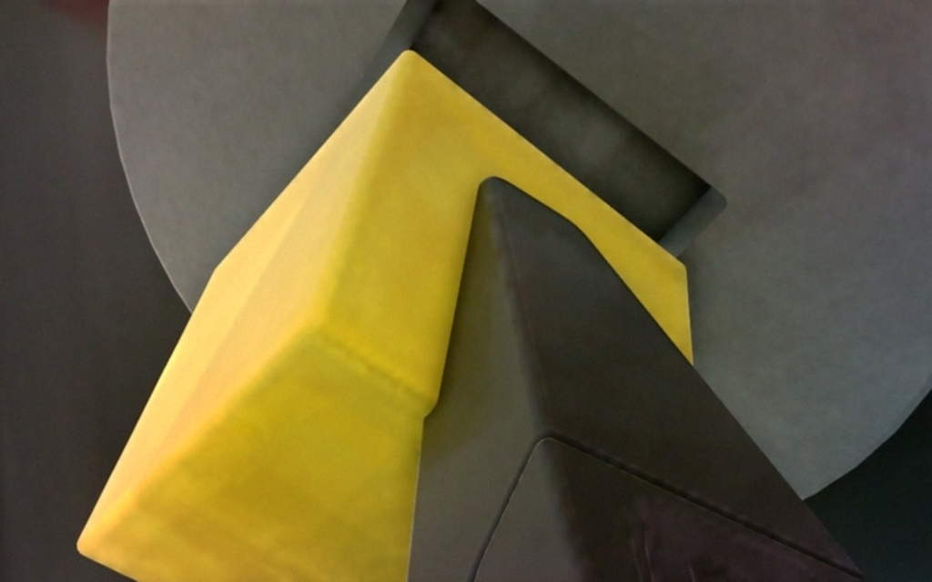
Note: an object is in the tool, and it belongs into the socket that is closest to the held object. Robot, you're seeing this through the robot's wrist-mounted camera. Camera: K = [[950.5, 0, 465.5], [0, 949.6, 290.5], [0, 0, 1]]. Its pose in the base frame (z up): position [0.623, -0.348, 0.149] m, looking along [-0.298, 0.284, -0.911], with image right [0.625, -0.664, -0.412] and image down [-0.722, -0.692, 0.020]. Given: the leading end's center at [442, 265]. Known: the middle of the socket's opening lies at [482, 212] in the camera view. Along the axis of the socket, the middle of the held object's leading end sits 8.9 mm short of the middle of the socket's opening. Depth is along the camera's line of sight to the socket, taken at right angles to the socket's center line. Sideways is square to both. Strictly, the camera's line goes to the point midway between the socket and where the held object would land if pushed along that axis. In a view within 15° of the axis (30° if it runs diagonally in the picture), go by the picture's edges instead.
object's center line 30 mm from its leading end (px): [387, 511]
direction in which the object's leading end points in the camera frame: [0.12, -0.66, 0.74]
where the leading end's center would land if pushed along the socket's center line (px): [473, 225]

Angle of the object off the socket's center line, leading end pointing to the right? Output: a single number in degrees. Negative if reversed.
-16

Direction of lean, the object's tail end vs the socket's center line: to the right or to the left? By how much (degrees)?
right, 16°

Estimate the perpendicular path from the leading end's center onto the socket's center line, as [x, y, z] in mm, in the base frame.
[1.9, -0.1, 0.7]

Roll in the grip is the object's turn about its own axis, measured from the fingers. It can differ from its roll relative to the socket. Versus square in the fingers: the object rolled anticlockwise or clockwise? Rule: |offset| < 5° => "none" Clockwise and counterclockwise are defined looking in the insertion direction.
none

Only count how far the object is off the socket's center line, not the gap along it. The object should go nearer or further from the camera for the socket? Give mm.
Nearer, 2 mm.

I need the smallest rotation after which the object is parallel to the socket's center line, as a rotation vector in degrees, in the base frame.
[-15, 1, -6]

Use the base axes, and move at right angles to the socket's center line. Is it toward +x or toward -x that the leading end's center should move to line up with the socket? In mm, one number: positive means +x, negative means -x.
2

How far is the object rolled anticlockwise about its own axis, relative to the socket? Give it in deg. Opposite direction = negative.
-9

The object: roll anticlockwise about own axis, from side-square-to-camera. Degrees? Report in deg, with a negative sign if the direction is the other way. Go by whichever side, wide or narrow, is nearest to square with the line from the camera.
-28
